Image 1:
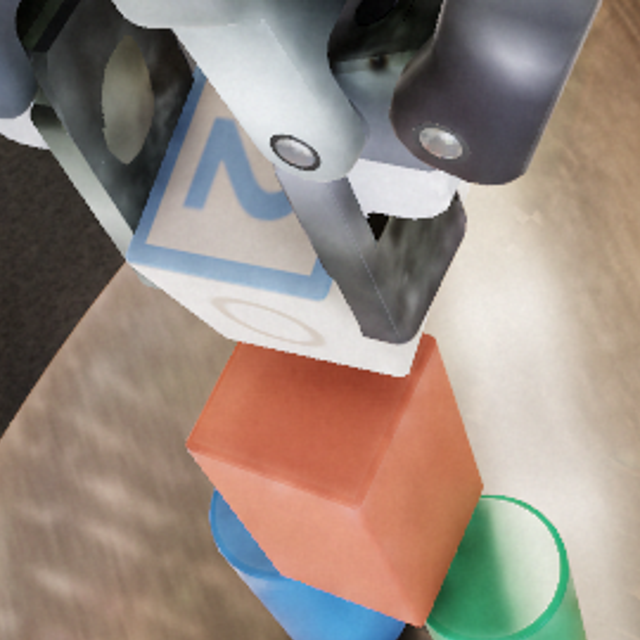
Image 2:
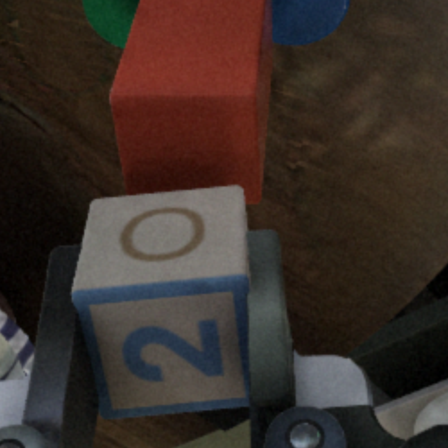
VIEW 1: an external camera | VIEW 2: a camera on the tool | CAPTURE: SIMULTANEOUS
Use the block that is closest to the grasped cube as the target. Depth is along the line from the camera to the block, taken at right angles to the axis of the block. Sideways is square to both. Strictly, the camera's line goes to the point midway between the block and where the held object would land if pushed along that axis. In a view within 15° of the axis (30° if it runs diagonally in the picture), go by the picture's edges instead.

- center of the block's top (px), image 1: x=309, y=389
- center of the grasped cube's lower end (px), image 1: x=347, y=261
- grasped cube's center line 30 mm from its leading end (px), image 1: x=258, y=171
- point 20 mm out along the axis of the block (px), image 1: x=275, y=326
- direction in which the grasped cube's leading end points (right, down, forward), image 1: [0.38, 0.31, 0.87]
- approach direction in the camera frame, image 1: [0.21, 0.44, 0.87]
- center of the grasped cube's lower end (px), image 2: x=176, y=251
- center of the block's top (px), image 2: x=187, y=153
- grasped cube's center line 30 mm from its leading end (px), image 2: x=170, y=351
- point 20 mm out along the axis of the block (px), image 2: x=175, y=220
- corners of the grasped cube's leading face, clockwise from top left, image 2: x=90, y=196, x=242, y=181, x=256, y=302, x=115, y=316
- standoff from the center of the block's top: 13.0 mm
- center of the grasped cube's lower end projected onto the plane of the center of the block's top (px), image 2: x=184, y=208
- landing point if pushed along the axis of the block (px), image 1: x=365, y=305

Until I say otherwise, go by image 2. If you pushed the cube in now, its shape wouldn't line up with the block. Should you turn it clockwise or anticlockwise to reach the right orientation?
Turn it clockwise.

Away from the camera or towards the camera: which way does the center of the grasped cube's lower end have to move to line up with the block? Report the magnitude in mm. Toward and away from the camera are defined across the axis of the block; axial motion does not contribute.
towards, 15.9 mm

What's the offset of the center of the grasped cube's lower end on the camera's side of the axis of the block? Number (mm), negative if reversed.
-15.9

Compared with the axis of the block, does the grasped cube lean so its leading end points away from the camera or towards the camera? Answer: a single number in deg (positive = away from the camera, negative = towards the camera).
12

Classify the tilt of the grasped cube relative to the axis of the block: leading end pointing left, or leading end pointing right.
left

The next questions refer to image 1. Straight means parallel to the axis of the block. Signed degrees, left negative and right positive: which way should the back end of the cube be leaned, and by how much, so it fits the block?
+12°
